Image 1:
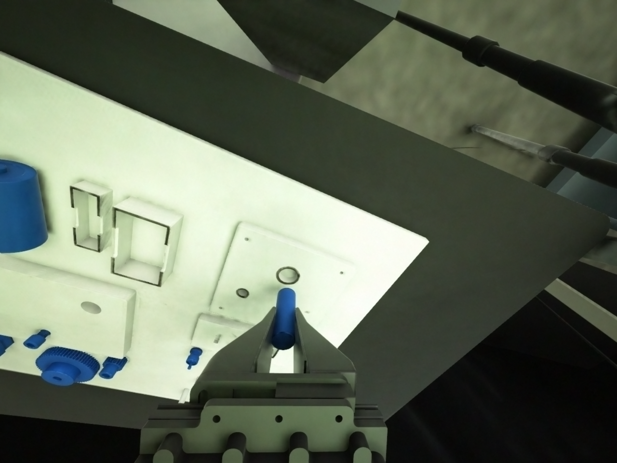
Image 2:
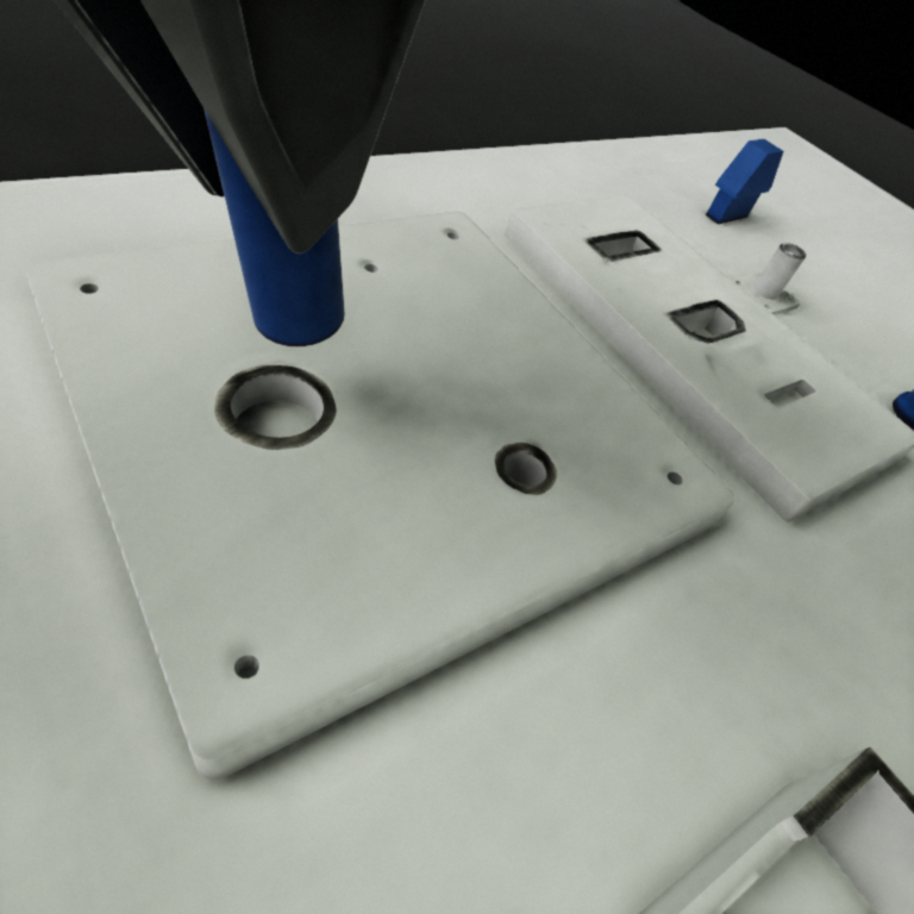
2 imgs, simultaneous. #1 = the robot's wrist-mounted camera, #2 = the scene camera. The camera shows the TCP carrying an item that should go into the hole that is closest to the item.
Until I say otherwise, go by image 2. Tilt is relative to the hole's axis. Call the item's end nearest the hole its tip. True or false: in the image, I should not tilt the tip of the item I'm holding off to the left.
False
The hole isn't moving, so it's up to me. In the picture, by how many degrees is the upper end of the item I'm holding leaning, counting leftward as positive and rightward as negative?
8°
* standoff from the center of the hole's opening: 18.9 mm
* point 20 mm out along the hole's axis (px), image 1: (286, 292)
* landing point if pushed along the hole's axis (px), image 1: (288, 280)
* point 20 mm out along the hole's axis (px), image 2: (278, 321)
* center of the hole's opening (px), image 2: (278, 403)
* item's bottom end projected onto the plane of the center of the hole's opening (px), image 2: (296, 392)
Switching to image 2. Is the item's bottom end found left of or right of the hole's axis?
right
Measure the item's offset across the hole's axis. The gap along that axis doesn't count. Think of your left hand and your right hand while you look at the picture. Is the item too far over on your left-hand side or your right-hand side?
It's too far over on the right-hand side.
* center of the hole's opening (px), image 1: (288, 276)
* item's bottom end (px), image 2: (299, 315)
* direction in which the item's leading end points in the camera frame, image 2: [-0.09, 0.55, 0.83]
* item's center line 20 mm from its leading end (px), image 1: (285, 311)
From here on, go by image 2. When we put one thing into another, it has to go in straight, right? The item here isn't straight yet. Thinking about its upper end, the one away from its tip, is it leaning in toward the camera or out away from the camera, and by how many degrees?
In toward the camera, 6 degrees.
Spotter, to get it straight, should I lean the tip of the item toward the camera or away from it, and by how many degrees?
Toward the camera, 6°
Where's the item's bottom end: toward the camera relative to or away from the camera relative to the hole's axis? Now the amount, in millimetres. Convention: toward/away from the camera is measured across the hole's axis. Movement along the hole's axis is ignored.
away, 3.4 mm
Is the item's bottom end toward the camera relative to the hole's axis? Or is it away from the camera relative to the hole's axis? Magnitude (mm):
away, 3.4 mm
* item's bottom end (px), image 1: (286, 295)
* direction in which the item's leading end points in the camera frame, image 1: [-0.05, -0.35, 0.94]
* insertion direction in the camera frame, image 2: [-0.21, 0.64, 0.74]
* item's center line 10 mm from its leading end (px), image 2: (292, 270)
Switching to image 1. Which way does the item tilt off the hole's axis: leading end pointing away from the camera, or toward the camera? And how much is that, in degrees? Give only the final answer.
away, 10°
